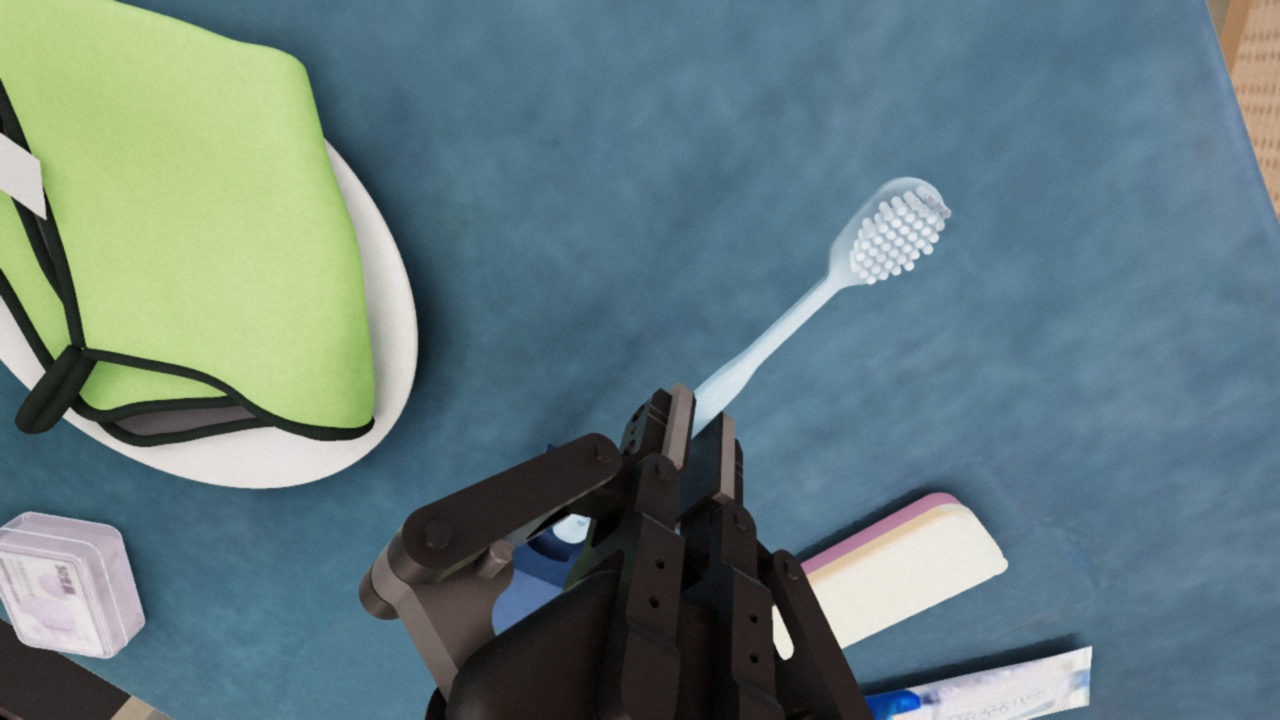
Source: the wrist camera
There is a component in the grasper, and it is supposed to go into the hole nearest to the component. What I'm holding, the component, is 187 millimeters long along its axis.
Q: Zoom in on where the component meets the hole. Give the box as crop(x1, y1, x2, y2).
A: crop(510, 470, 630, 590)
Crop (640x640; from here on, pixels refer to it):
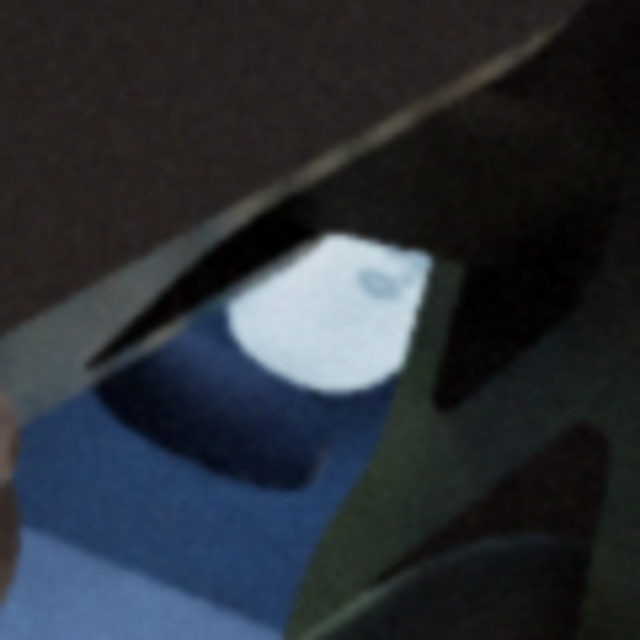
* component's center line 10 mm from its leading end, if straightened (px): (316, 268)
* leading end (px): (268, 355)
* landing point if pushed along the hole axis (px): (261, 369)
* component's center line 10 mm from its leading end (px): (334, 299)

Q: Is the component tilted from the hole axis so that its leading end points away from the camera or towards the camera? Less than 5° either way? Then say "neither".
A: away

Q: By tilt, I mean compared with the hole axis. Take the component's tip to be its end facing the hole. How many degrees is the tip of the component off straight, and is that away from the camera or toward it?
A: 10°, away from the camera
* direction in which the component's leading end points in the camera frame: [-0.58, 0.61, 0.54]
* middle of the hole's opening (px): (213, 404)

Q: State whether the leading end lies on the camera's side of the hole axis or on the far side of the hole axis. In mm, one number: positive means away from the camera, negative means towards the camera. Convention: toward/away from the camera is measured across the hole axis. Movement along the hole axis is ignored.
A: +5.8
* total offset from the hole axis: 6.1 mm
